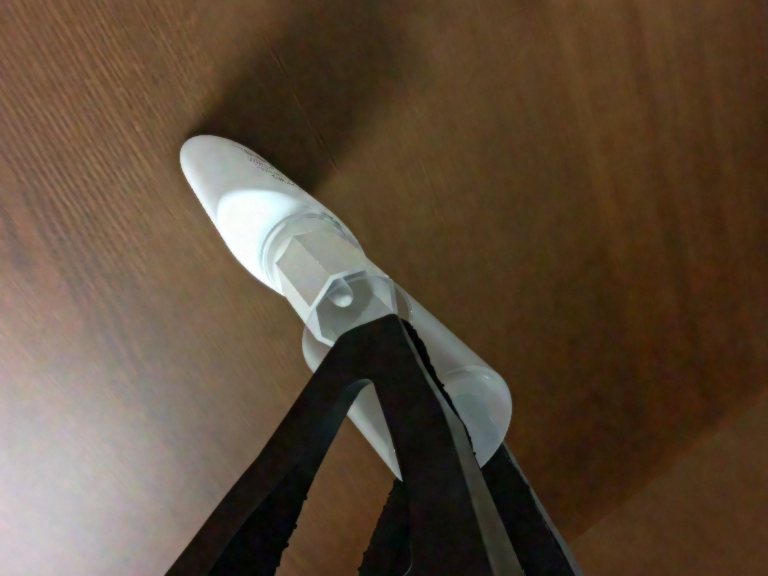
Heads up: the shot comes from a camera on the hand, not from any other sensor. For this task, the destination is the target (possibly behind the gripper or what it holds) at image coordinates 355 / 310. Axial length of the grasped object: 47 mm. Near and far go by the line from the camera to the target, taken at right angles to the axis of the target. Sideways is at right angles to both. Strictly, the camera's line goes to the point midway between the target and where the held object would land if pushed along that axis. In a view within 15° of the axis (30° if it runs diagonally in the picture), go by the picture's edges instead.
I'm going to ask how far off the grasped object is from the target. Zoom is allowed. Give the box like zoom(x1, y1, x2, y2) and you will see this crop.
zoom(270, 220, 480, 430)
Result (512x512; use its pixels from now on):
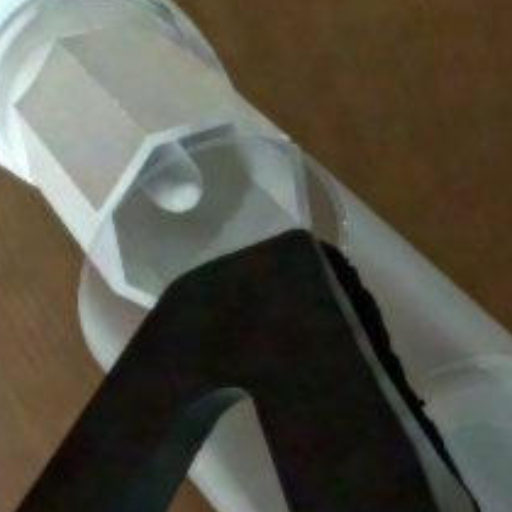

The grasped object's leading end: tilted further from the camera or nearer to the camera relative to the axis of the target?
nearer

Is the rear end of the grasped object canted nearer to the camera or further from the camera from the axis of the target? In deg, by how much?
4 deg further

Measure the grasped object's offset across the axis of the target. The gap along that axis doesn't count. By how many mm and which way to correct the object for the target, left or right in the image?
3.0 mm right

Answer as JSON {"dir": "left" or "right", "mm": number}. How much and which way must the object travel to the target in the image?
{"dir": "right", "mm": 3.0}

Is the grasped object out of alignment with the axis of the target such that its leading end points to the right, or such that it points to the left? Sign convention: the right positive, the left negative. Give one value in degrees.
-1
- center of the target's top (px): (208, 219)
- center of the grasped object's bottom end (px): (217, 270)
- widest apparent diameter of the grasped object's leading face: 297 px
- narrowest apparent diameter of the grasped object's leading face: 232 px
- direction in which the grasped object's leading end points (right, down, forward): [-0.46, -0.40, 0.80]
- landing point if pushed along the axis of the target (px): (187, 236)
